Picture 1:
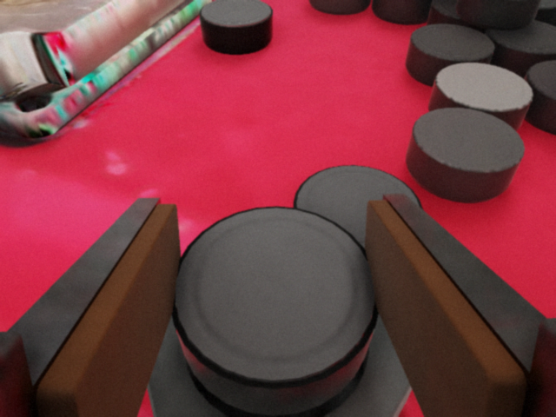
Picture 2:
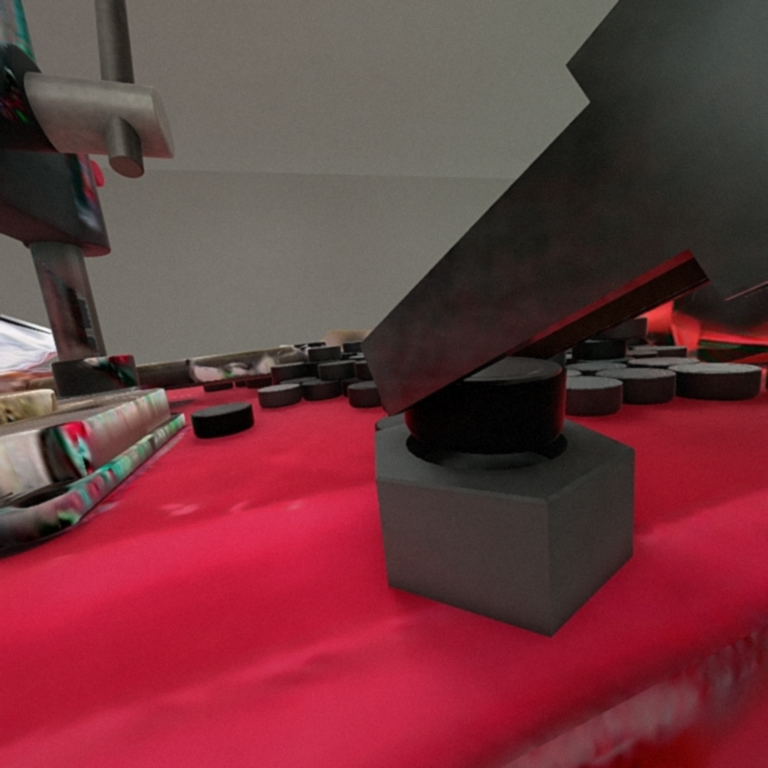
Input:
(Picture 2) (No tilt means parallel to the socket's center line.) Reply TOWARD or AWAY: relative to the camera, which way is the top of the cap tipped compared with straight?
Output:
TOWARD
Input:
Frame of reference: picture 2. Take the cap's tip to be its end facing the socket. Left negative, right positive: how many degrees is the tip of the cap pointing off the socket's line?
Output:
-2.9°
